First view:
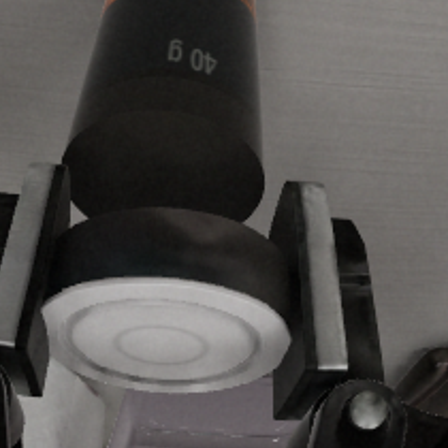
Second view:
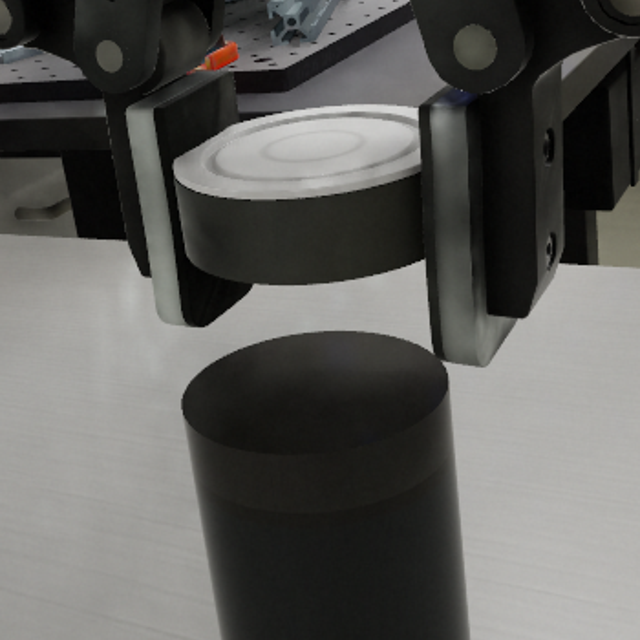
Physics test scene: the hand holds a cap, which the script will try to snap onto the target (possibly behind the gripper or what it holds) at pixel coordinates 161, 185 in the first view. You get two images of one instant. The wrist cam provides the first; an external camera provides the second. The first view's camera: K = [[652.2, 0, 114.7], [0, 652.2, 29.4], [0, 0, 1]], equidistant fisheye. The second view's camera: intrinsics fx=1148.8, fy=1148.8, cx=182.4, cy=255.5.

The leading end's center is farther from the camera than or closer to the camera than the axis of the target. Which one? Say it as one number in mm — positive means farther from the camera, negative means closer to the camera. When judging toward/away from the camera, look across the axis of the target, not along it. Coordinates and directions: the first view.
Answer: -4
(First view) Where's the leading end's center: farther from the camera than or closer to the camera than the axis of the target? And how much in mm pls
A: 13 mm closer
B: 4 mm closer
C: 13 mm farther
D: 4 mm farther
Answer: B
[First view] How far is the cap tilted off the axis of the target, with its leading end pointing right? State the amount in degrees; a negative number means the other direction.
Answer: -1
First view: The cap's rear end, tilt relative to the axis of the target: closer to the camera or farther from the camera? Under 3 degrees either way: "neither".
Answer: neither
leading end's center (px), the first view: [167, 279]
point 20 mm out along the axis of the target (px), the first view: [151, 270]
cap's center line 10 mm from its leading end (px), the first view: [162, 331]
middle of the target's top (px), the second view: [312, 386]
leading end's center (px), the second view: [322, 229]
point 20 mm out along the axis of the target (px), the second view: [296, 263]
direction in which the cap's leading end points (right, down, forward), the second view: [0.15, 0.92, 0.35]
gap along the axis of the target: 24 mm
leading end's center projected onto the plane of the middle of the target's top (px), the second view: [340, 376]
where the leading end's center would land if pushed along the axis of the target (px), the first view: [177, 173]
